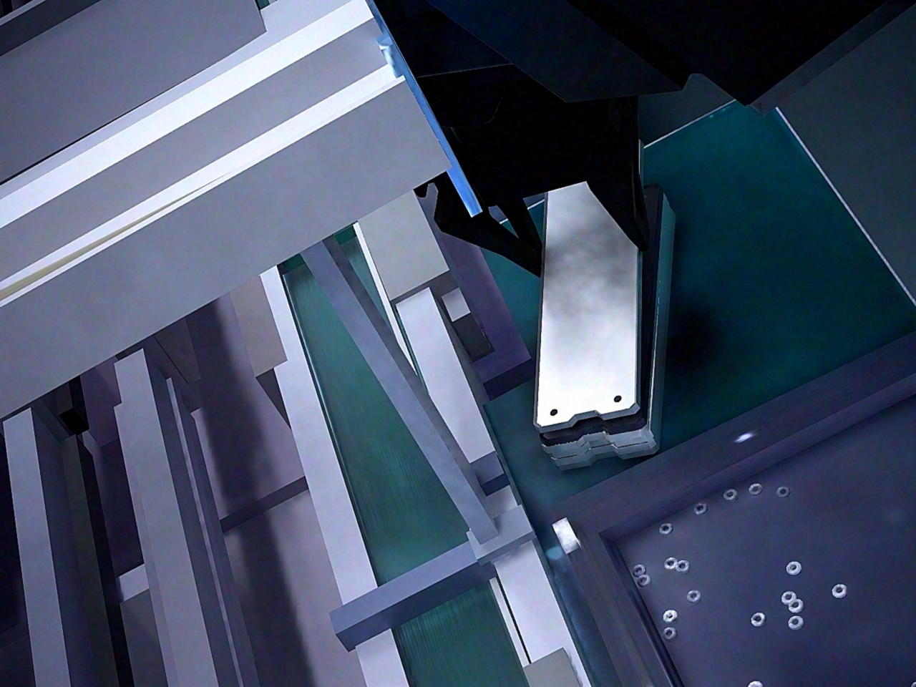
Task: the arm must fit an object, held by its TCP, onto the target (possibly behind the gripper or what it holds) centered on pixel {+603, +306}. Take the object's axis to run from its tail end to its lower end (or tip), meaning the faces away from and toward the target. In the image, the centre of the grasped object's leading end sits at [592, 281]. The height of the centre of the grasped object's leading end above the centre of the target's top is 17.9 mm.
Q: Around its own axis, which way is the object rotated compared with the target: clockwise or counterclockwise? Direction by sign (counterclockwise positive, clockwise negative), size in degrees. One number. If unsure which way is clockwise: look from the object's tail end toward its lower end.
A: 0
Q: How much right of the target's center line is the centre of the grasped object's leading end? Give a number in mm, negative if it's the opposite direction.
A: 1
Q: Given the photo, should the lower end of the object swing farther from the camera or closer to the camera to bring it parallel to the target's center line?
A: closer
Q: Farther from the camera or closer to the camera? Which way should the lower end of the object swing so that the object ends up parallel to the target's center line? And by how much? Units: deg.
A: closer, 7 deg
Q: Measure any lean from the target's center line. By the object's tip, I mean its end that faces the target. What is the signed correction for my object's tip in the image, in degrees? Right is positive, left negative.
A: -5°
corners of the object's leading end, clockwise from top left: [549, 165], [643, 140], [640, 412], [536, 434]
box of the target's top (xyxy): [538, 182, 662, 443]
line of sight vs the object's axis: 44 deg
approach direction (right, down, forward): [0.39, 0.67, 0.64]
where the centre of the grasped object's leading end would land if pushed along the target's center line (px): [604, 306]
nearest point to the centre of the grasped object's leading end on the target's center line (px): [590, 281]
